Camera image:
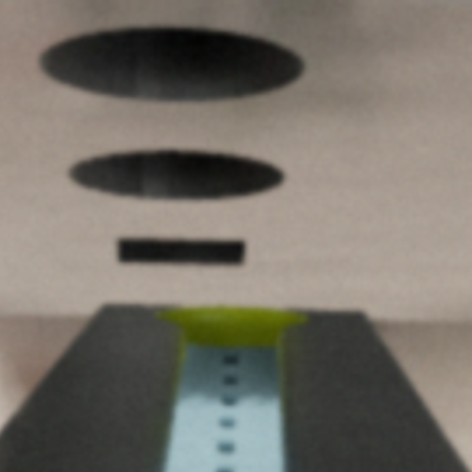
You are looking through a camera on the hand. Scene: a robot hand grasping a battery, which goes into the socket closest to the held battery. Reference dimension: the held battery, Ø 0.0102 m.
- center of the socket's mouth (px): (176,176)
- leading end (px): (230,319)
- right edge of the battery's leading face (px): (327,321)
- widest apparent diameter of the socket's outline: 217 px
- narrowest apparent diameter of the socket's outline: 49 px
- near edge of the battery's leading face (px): (231,301)
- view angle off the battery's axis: 80°
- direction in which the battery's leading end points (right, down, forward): [0.01, -1.00, 0.00]
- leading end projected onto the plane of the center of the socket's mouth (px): (231,162)
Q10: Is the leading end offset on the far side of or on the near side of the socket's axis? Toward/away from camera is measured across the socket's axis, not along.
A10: near side
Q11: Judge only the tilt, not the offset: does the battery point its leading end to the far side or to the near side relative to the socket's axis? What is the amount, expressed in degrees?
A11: 1° to the far side
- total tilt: 1°
